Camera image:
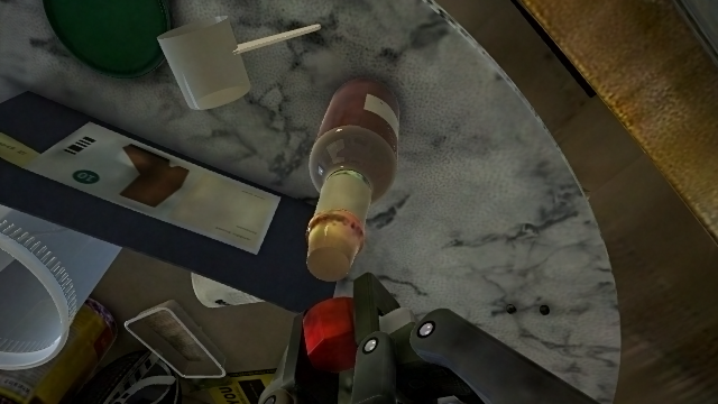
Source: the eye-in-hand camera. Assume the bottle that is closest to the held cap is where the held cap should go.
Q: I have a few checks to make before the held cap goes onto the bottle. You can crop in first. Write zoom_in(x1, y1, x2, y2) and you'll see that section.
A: zoom_in(260, 190, 420, 350)
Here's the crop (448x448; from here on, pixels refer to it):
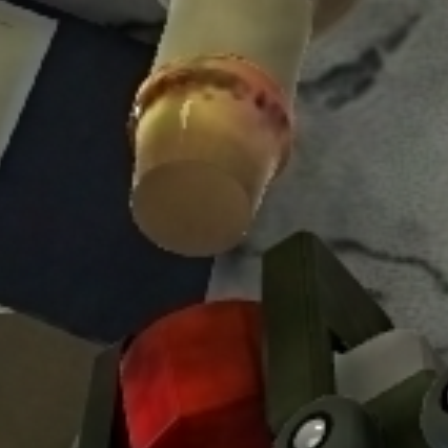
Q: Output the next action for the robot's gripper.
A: Swing the held cap's tail end 20° left and 7° towards the camera, pivoting on its leading end. Shift the held cap 7 mm left. Then guide it straight on.
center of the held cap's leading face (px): (213, 358)
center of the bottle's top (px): (191, 209)
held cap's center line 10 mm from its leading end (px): (228, 425)
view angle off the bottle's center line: 40°
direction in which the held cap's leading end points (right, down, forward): [-0.22, -0.65, 0.72]
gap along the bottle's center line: 27 mm
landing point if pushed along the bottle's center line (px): (239, 226)
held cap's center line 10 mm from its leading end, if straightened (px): (202, 417)
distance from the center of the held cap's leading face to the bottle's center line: 7 mm
